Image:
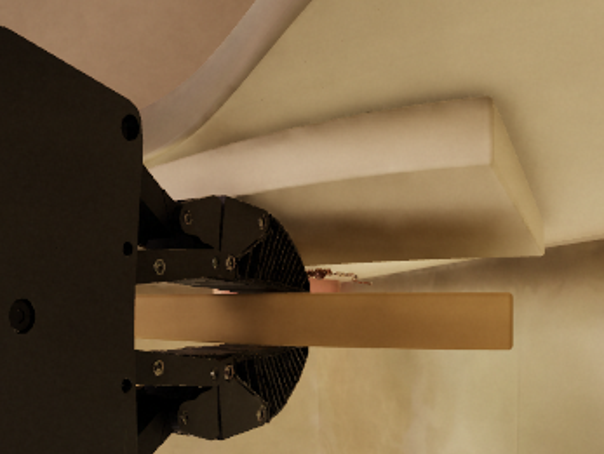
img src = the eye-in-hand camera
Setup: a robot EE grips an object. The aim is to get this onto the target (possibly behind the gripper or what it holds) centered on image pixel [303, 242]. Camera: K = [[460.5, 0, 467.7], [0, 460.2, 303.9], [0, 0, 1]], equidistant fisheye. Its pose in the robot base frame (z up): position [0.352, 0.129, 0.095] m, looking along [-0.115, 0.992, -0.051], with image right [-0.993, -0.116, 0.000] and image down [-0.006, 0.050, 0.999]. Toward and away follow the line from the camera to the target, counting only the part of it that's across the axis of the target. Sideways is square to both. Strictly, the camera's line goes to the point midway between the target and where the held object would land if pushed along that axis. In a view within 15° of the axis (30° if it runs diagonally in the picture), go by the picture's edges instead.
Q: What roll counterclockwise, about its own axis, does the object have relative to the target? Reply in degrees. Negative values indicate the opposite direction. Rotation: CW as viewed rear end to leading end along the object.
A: -9
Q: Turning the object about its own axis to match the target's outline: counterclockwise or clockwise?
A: Counterclockwise
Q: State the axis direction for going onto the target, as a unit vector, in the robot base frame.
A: [0.00, 0.00, -1.00]
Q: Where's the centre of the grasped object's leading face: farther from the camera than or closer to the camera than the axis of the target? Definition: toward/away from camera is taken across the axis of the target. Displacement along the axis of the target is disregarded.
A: Farther
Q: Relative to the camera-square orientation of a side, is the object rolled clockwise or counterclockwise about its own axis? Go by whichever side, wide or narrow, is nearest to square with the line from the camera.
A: Counterclockwise
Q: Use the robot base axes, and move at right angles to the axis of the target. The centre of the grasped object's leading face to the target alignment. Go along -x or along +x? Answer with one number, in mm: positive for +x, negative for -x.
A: -1
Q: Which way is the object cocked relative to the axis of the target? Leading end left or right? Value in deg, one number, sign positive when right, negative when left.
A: 0
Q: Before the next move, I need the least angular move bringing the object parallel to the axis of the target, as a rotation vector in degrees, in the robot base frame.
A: [1, 0, 0]
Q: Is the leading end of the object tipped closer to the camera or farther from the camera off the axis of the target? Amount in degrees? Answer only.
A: Closer, 1 degree
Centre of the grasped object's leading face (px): (307, 301)
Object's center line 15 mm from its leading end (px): (307, 330)
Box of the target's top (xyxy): [57, 162, 545, 270]
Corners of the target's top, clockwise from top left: (57, 238), (494, 162), (545, 256), (244, 270)
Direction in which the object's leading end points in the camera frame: [0.00, -1.00, 0.03]
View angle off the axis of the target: 80 degrees
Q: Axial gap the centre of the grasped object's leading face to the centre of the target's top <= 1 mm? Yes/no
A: No
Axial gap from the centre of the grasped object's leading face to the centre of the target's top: 28 mm
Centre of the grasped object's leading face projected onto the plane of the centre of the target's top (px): (309, 248)
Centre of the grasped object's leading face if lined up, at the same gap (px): (301, 299)
